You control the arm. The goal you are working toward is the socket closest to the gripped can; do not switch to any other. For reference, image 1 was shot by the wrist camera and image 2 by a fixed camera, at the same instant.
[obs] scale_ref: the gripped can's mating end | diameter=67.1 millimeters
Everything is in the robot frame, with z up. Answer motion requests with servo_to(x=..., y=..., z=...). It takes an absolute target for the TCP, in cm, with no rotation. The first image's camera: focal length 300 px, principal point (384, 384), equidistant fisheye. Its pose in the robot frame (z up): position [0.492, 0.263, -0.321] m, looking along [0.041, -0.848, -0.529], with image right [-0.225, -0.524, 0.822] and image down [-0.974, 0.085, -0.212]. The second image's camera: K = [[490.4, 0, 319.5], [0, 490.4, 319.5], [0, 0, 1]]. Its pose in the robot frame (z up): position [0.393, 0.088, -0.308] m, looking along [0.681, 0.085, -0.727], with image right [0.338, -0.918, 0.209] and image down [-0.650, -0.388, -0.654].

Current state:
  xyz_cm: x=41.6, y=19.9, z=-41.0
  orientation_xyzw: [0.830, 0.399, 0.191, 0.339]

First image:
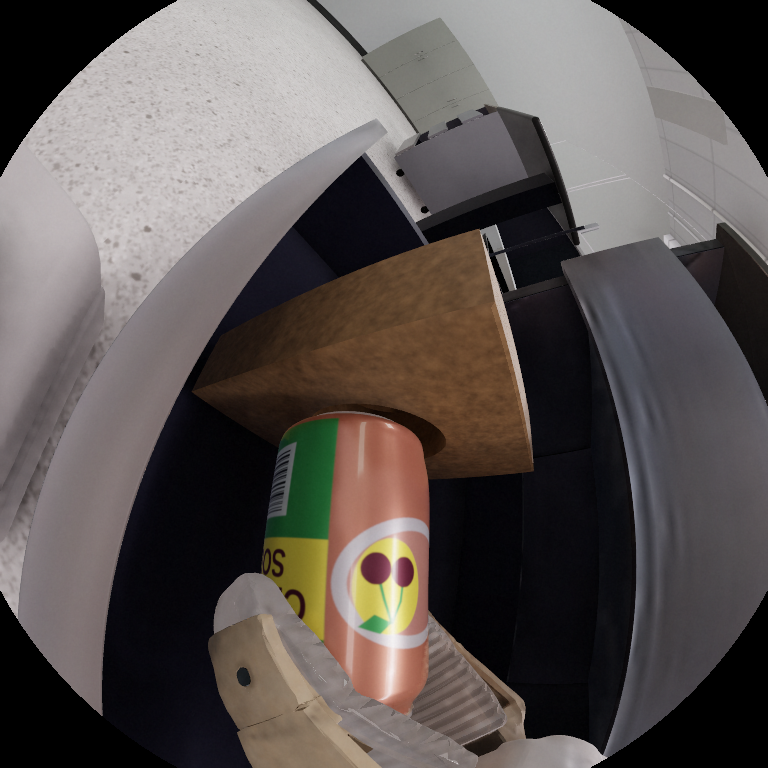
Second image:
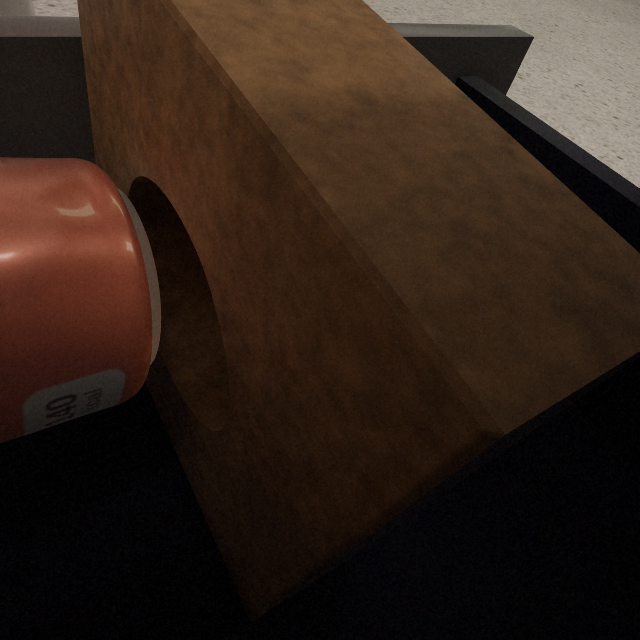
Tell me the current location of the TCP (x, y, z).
x=41.6, y=19.9, z=-41.0

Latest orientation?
[0.830, 0.399, 0.191, 0.339]

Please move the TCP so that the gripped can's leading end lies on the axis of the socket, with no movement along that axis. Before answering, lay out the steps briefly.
Now at x=41.6, y=19.9, z=-41.0
Move by x=-1.0, y=-1.3, z=0.2
x: 41.6 - 1.0 = 40.6
y: 19.9 - 1.3 = 18.6
z: -41.0 + 0.2 = -40.8
So: servo_to(x=40.6, y=18.6, z=-40.8)

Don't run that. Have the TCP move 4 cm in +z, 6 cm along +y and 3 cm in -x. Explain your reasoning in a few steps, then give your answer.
Now at x=41.6, y=19.9, z=-41.0
Move by x=-3.0, y=6.0, z=4.0
x: 41.6 - 3.0 = 38.6
y: 19.9 + 6.0 = 25.9
z: -41.0 + 4.0 = -37.0
So: servo_to(x=38.6, y=25.9, z=-37.0)
